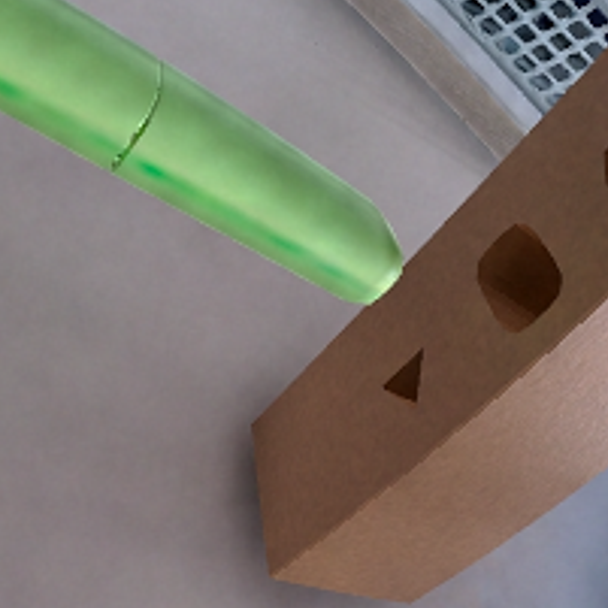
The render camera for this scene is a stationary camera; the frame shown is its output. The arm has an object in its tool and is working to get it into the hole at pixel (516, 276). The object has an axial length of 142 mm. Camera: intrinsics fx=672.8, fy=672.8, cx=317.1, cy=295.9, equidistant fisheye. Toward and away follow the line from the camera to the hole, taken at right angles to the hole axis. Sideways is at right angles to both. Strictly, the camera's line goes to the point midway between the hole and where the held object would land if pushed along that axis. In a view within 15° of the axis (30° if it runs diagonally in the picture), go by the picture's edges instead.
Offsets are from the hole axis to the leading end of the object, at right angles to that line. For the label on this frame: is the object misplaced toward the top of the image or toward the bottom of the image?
Bottom

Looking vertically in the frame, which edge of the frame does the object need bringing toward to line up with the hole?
The top edge

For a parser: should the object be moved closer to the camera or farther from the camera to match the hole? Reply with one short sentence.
It should be moved closer to the camera.

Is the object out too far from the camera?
Yes

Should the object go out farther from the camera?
No

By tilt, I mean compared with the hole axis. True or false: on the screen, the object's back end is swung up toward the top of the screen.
True

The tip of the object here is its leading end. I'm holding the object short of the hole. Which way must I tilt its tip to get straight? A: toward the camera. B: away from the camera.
A

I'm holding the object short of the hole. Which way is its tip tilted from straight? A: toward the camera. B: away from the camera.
B
